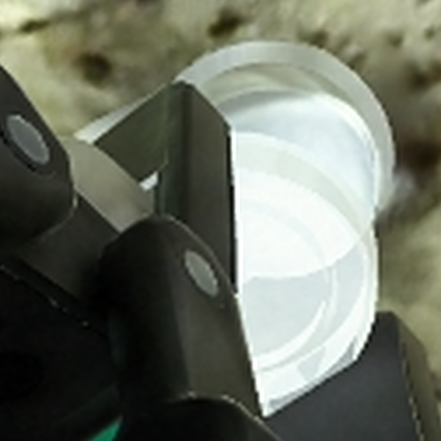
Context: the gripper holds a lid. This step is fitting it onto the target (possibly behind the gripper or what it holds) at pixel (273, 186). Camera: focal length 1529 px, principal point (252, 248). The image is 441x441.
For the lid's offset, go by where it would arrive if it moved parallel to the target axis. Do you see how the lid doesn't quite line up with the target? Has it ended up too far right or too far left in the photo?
It's ended up too far left.
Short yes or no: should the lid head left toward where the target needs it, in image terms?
No
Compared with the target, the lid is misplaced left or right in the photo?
Left
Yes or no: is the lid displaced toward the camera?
Yes
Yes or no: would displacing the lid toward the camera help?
No
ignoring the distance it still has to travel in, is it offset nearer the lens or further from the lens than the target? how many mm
nearer the lens, 2.2 mm
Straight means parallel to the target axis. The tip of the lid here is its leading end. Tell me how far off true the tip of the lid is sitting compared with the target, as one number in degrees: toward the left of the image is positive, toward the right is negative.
-4°
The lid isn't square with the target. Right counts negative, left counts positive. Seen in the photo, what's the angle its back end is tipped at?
4°
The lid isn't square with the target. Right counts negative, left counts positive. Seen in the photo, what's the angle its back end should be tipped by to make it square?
-4°
